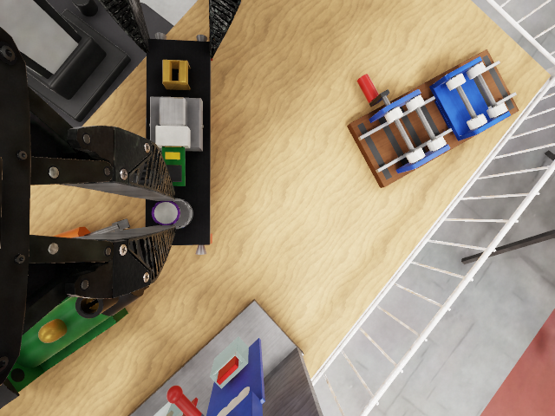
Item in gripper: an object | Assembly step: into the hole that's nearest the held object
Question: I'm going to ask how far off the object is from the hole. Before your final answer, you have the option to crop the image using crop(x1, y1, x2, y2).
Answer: crop(110, 150, 210, 250)
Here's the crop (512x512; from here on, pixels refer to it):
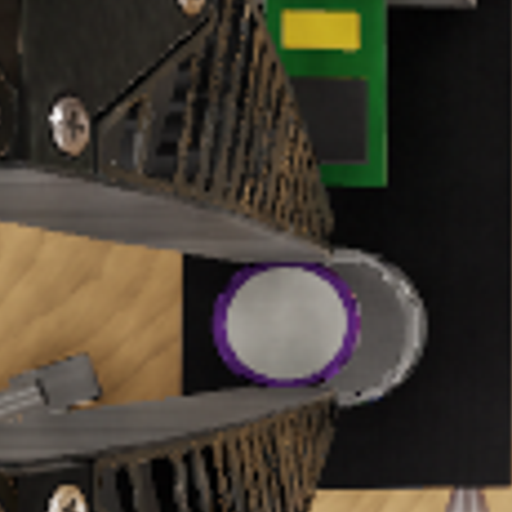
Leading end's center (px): (291, 324)
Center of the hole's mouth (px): (336, 327)
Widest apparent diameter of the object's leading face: 141 px
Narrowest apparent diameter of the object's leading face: 131 px
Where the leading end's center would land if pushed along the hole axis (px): (315, 324)
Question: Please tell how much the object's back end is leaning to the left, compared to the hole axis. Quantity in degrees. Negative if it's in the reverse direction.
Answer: -13
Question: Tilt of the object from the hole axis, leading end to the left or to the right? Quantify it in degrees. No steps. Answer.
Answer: Left, 13 deg
